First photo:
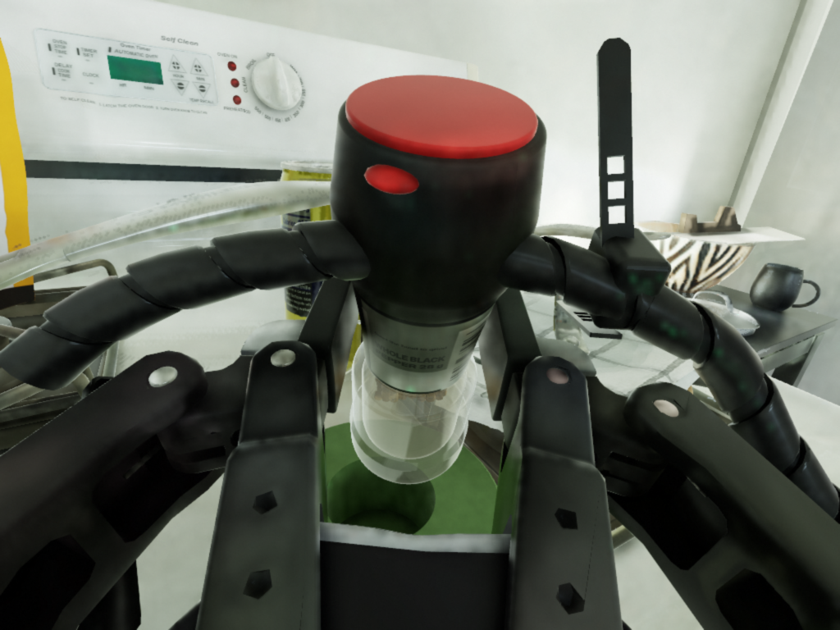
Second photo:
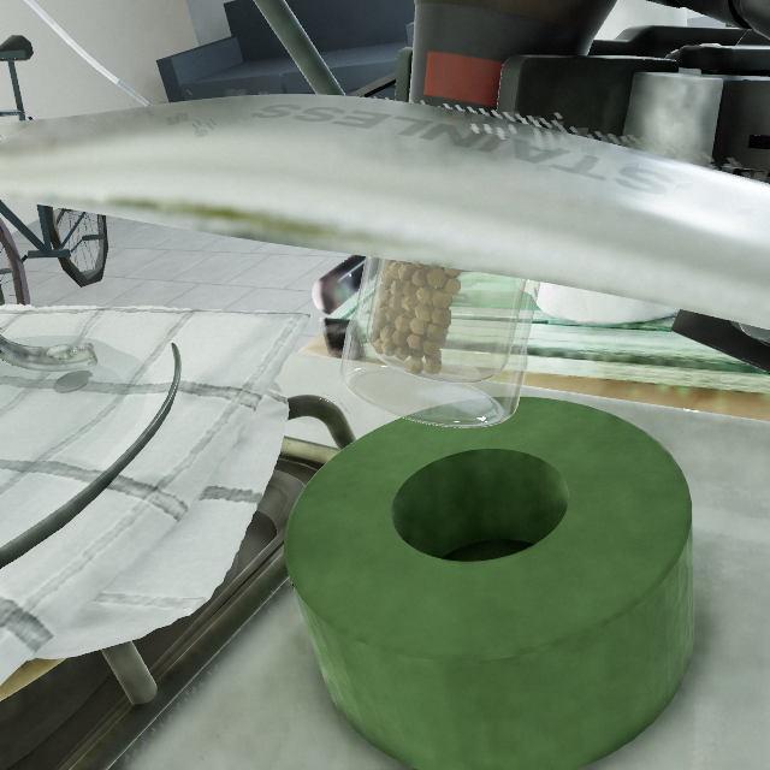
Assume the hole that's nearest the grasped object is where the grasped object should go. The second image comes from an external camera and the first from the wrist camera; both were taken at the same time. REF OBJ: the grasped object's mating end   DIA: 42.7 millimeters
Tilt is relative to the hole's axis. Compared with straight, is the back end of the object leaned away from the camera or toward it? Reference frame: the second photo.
Away from the camera
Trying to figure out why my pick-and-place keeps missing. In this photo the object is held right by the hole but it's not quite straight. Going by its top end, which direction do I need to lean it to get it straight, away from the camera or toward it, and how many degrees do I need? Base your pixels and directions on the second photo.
Toward the camera, 11°
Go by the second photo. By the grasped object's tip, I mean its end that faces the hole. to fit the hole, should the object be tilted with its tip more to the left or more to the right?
right
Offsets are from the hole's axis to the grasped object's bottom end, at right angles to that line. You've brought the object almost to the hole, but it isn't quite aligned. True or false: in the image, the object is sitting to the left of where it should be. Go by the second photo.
True
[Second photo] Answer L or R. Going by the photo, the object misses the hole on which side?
L
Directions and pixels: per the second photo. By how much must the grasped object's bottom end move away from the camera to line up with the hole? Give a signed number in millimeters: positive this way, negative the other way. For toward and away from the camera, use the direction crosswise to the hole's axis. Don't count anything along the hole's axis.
-6
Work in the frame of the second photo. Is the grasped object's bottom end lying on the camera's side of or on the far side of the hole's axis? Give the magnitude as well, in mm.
6 mm to the far side
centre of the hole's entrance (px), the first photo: (380, 494)
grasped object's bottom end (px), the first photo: (407, 431)
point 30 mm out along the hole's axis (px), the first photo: (384, 433)
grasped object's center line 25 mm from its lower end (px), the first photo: (411, 395)
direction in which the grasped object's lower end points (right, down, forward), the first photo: [-0.07, 0.68, 0.73]
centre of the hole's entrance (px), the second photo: (478, 500)
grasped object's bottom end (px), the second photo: (426, 395)
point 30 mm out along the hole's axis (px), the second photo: (460, 396)
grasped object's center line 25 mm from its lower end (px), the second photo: (447, 293)
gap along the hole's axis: 28 mm
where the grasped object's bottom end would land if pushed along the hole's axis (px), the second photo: (445, 490)
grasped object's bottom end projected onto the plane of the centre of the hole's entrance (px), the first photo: (403, 487)
